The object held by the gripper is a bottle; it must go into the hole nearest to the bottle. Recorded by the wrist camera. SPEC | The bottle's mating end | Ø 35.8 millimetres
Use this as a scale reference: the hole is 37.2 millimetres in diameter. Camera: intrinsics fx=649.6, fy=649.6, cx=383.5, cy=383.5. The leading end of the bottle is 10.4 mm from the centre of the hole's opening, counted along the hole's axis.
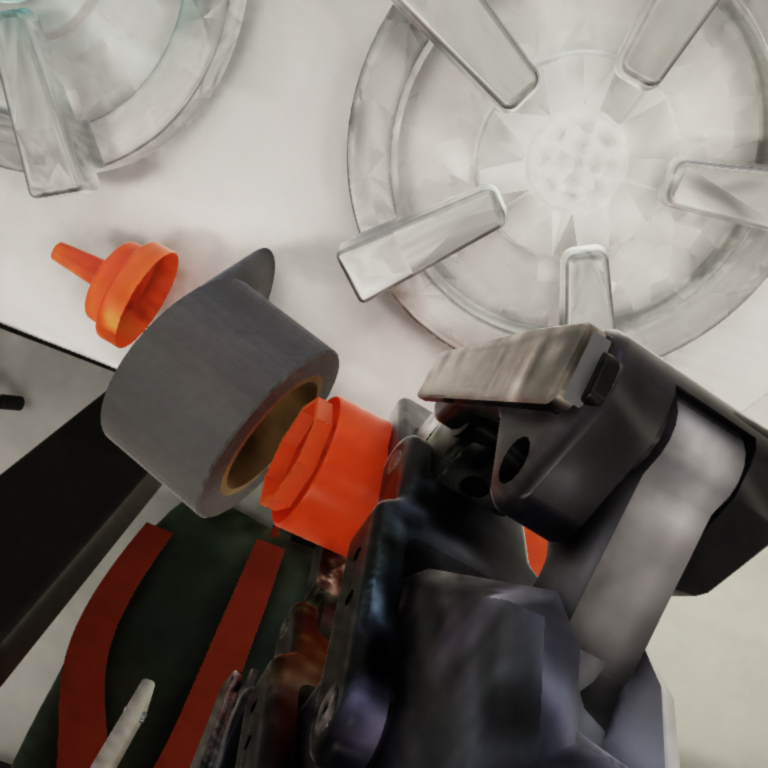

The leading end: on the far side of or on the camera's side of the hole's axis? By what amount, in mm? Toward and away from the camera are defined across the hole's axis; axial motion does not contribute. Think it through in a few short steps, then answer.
Leading end at [289, 449], hole at [274, 435]
Gap along the axis ≈ 10.4 mm
Pushed straight in, it lands at [257, 424]
Its miss has a component of 20.0 px towards the camera
Scale that way ≈ 1.02 px/mm
Offset = 20.0 / 1.02 = 19.6 mm
So: camera's side, 19.6 mm

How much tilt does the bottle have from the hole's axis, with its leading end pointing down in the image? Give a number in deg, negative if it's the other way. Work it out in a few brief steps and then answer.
Leading end at [289, 449]
20 mm back along its center line: [357, 484]
If it were straight, that would be at [352, 500]
The difference has a component of 16.5 px up in the image
At about 4.08 px/mm, that's 16.5 / 4.08 = 4.0 mm
Its back end leans asin(4.0 / 20) = 12° that way, so its leading end points down in the image
So: 12

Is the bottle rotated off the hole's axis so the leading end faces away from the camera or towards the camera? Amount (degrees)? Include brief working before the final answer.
If it were straight, the bottle would be seen about 77° from end-on
It's seen about 102° from end-on
Its back end leans 102 - 77 = 25° away from the camera, so its leading end points towards the camera
So: towards, 25°

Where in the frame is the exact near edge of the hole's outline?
[259, 423]

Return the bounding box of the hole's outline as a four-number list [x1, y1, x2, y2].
[226, 382, 317, 488]

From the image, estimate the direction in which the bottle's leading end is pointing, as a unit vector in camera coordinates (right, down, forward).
[-0.84, -0.47, -0.28]
